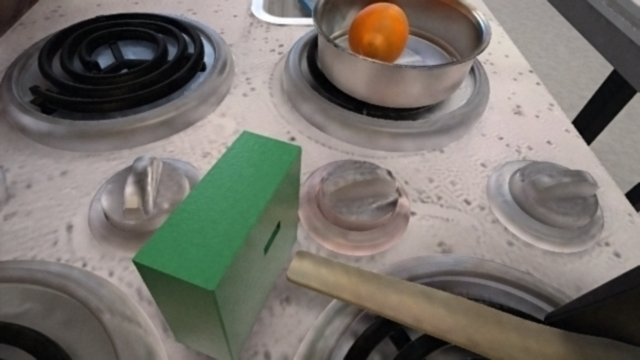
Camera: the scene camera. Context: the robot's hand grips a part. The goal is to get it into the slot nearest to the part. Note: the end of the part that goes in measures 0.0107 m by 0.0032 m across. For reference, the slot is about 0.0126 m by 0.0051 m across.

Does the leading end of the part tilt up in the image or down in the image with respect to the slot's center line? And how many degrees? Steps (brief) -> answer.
Leading end at (291, 263)
50 mm back along its center line: (451, 322)
If it were straight, that would be at (450, 320)
The difference has a component of 1.3 px down in the image
At about 3.58 px/mm, that's 1.3 / 3.58 = 0.4 mm
Its tail end leans asin(0.4 / 50) = 0° that way
Answer: 0°
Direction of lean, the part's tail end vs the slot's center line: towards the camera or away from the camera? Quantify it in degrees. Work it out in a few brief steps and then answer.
If it were straight, the part would be seen about 79° from end-on
It's seen about 78° from end-on
Its tail end leans 79 - 78 = 1° towards the camera, so its leading end points away from the camera
Answer: 1° towards
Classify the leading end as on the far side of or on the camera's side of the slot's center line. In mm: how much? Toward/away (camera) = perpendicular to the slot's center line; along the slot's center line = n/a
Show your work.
Leading end at (291, 263), slot at (272, 237)
Gap along the axis ≈ 9.8 mm
Pushed straight in, it lands at (263, 254)
Its miss has a component of 2.6 px towards the camera
Scale that way ≈ 0.8 px/mm
Offset = 2.6 / 0.8 = 3.2 mm
Answer: 3.2 mm to the camera's side
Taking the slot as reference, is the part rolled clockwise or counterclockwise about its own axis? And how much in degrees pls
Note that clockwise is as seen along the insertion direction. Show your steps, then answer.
Across its leading end, its midline runs from (285, 278) to (298, 249)
Matched to the slot, that would run from (285, 277) to (298, 251)
So it's rolled about 10° counterclockwise
Answer: 10° counterclockwise
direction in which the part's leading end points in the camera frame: [-0.94, -0.29, 0.20]
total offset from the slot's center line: 6.7 mm
